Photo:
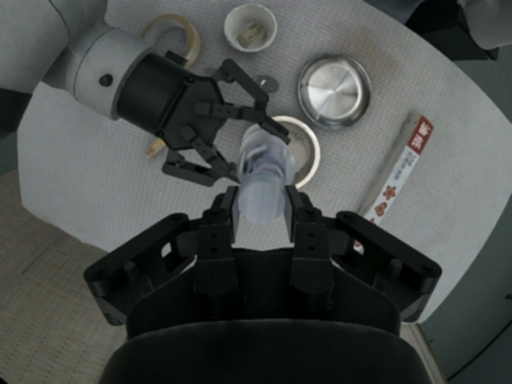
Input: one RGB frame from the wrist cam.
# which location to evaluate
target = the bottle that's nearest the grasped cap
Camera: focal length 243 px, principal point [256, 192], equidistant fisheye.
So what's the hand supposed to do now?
Tilt the grasped cap's rear end 3.4 degrees towards the camera, pivoting on its leading end. Move the grasped cap 5.7 mm right and 3.6 mm away from the camera. Then slide it straight on.

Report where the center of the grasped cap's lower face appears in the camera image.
[261, 192]

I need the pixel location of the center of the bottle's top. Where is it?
[268, 182]

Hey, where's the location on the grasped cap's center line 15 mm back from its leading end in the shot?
[261, 202]

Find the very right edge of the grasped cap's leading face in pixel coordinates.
[284, 190]

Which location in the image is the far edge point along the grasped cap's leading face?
[263, 211]

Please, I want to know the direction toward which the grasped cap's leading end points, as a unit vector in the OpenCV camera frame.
[0.01, -0.45, 0.89]

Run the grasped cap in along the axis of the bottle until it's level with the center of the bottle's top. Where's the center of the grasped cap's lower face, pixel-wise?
[260, 179]
